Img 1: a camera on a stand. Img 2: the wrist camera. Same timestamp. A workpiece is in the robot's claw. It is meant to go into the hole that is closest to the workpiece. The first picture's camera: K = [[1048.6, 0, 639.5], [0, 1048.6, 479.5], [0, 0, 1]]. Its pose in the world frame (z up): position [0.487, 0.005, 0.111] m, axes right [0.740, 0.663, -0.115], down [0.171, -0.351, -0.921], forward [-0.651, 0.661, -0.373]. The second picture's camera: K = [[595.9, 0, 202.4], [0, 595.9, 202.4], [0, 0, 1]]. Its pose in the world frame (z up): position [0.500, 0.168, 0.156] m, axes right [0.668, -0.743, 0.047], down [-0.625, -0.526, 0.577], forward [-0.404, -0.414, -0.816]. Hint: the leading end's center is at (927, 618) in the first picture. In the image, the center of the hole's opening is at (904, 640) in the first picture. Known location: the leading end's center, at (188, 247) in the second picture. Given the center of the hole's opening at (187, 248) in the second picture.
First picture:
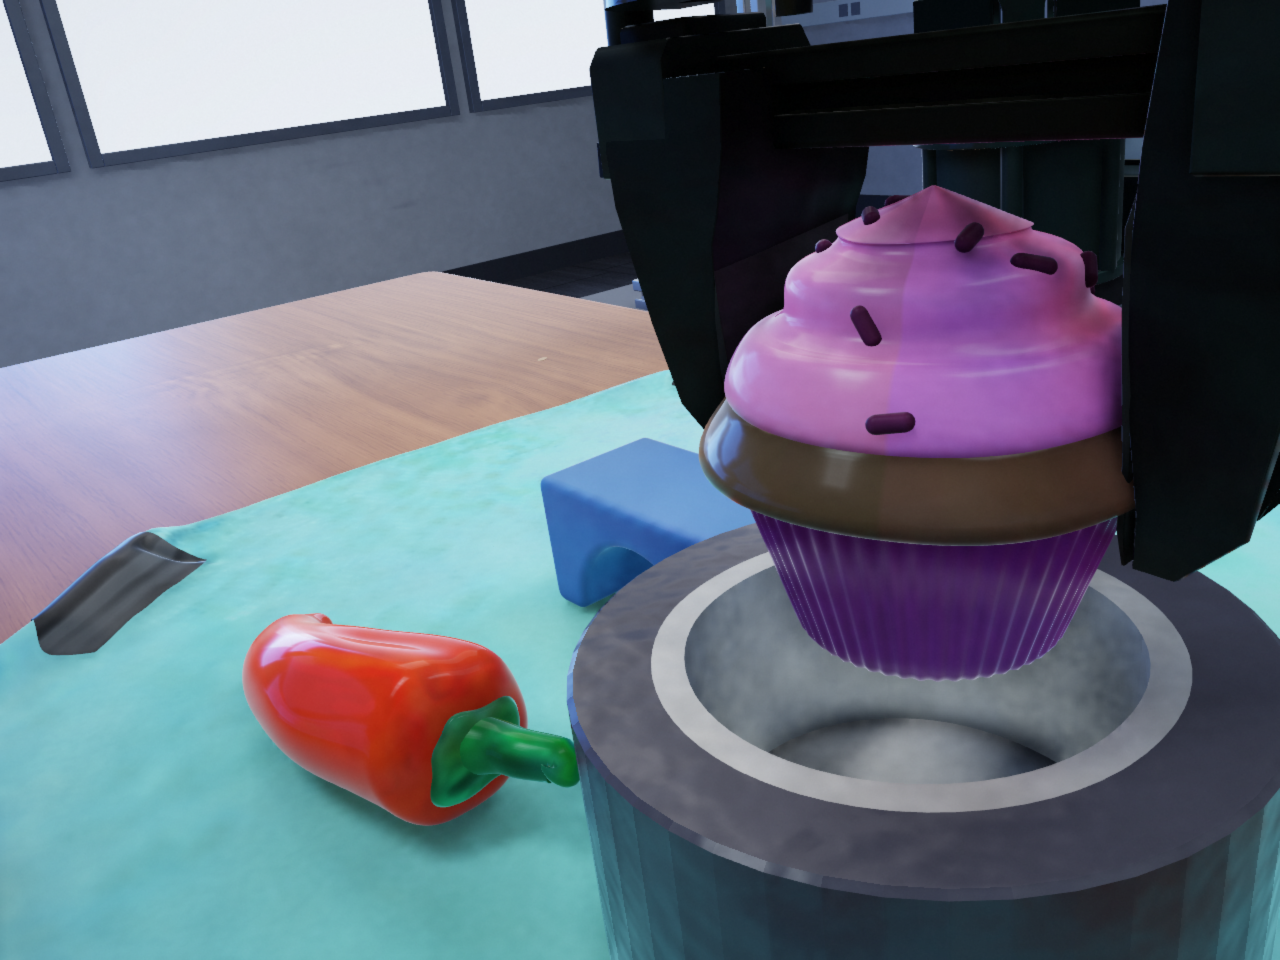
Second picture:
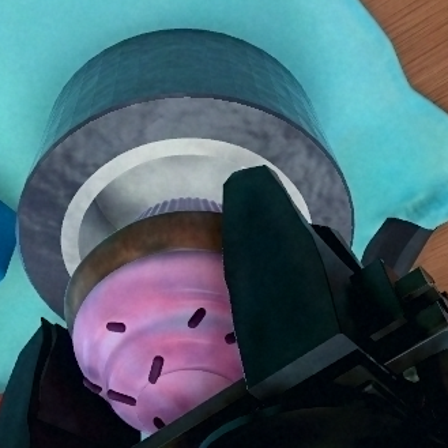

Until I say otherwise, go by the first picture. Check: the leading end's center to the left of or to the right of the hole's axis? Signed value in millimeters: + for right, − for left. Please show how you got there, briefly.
Leading end at (927, 618), hole at (904, 640)
Gap along the axis ≈ 2.9 mm
Pushed straight in, it lands at (928, 638)
Its miss has a component of 23.2 px right
Scale that way ≈ 8.5 px/mm
Offset = 23.2 / 8.5 = 2.7 mm
Answer: 2.7
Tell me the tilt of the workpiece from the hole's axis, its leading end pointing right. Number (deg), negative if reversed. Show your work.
Leading end at (927, 618)
50 mm back along its center line: (931, 191)
If it were straight, that would be at (921, 193)
The difference has a component of 10.6 px right
At about 10.1 px/mm, that's 10.6 / 10.1 = 1.0 mm
Its tail end leans asin(1.0 / 50) = 1° that way, so its leading end points left
Answer: -1
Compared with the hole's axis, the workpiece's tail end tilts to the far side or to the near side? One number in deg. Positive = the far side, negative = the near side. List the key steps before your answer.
If it were straight, the workpiece would be seen about 60° from end-on
It's seen about 61° from end-on
Its tail end leans 61 - 60 = 1° to the far side, so its leading end points to the near side
Answer: 1
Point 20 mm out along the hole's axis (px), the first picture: (901, 489)
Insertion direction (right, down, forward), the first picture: [0.12, 0.92, 0.37]
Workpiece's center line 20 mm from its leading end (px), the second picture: (189, 305)
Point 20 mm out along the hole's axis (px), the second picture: (189, 306)
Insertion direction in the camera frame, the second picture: [-0.05, -0.58, 0.82]
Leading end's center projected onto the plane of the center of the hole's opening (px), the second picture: (188, 239)
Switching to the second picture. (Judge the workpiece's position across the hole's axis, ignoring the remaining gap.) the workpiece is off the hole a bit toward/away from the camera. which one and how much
toward, 2.8 mm
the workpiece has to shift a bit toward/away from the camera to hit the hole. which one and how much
away, 2.8 mm
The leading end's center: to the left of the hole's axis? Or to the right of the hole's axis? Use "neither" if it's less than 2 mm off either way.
neither
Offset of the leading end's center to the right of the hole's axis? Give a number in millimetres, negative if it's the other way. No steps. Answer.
0.3
